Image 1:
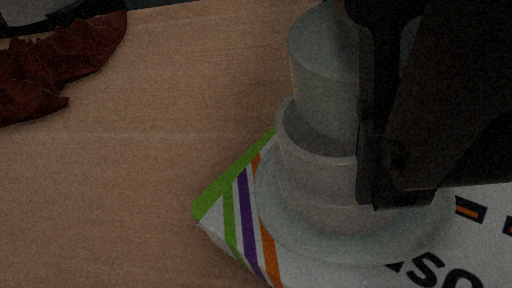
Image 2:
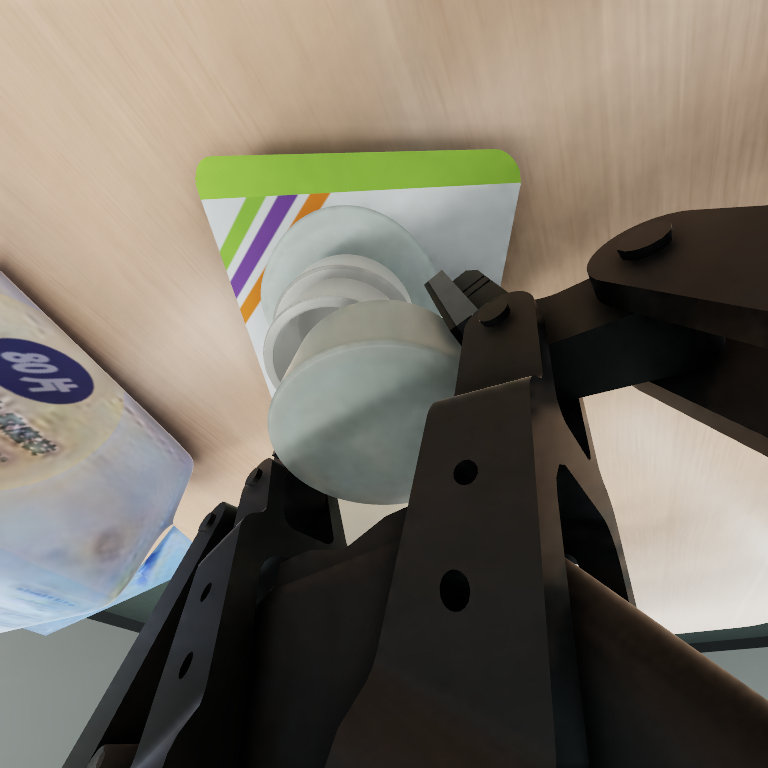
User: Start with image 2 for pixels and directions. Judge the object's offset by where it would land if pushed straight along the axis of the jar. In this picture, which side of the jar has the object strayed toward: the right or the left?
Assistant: It has strayed toward the right.
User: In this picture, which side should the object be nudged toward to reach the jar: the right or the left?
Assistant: It should be nudged toward the left.
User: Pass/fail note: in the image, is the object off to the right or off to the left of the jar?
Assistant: Off to the right
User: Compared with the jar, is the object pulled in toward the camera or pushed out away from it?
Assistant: Pushed out
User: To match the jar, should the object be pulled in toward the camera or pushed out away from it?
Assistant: Pulled in
